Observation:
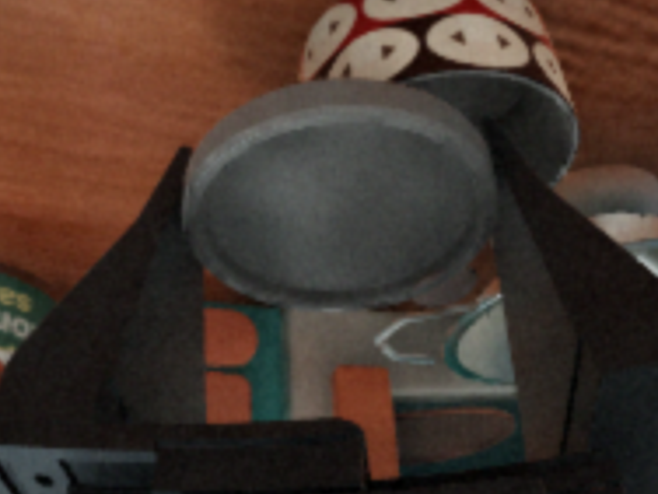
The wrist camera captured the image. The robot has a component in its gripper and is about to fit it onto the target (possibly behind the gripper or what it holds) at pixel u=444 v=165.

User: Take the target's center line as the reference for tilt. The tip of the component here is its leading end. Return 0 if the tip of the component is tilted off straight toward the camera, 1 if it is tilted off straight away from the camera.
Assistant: 1
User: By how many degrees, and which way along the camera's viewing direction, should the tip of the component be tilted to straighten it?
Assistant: 7° toward the camera
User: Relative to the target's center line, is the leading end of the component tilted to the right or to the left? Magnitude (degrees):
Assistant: 0°
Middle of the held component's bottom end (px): (339, 194)
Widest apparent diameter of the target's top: 280 px
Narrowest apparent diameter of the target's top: 163 px
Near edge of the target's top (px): (440, 69)
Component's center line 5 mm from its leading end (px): (341, 212)
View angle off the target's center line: 55°
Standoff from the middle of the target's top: 6 mm
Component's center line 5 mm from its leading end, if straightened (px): (341, 214)
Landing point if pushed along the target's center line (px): (338, 172)
